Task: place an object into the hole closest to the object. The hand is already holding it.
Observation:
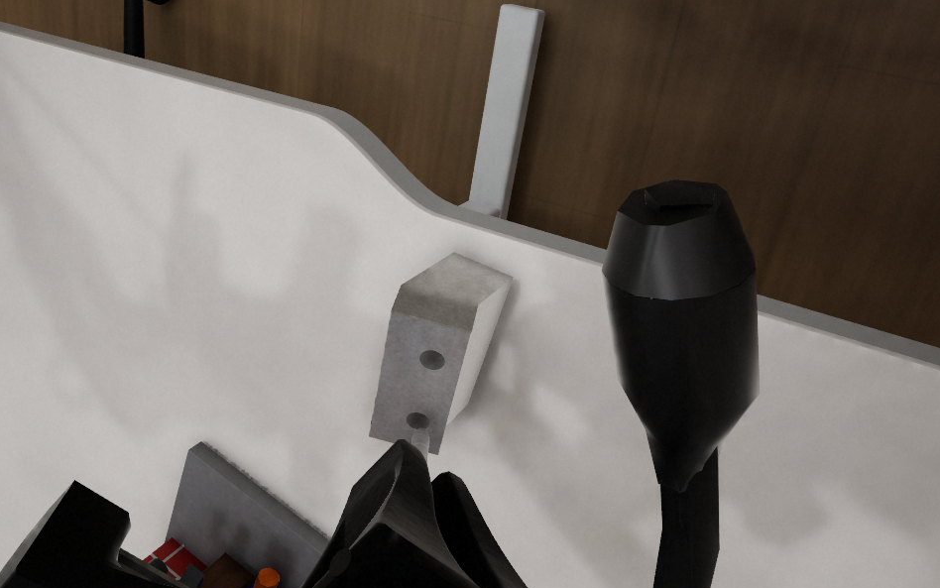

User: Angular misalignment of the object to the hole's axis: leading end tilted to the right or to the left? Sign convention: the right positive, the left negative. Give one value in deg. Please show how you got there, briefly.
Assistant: Leading end at (421, 430)
10 mm back along its center line: (419, 450)
If it were straight, that would be at (415, 452)
The difference has a component of 2.8 px to the right
At about 3.03 px/mm, that's 2.8 / 3.03 = 0.9 mm
Its tail end leans asin(0.9 / 10) = 5° that way, so its leading end points to the left
Answer: -5

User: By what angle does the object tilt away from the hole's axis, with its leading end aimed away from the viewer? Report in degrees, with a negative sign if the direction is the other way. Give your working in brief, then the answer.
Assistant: Leading end at (421, 430)
10 mm back along its center line: (419, 450)
If it were straight, that would be at (415, 452)
The difference has a component of 3.1 px toward the viewer
At about 2.0 px/mm, that's 3.1 / 2.0 = 1.6 mm
Its tail end leans asin(1.6 / 10) = 9° that way, so its leading end points away from the viewer
Answer: +9

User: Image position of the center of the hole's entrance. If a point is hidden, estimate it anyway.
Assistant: (417, 421)

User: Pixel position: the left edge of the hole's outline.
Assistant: (406, 417)

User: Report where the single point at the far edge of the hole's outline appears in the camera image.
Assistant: (415, 429)

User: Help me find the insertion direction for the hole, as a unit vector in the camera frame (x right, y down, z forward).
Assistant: [0.18, -0.58, 0.79]

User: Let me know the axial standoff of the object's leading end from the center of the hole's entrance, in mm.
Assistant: 3.6

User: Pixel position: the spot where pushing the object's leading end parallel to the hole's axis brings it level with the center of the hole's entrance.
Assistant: (424, 422)

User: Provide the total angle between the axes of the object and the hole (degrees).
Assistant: 10
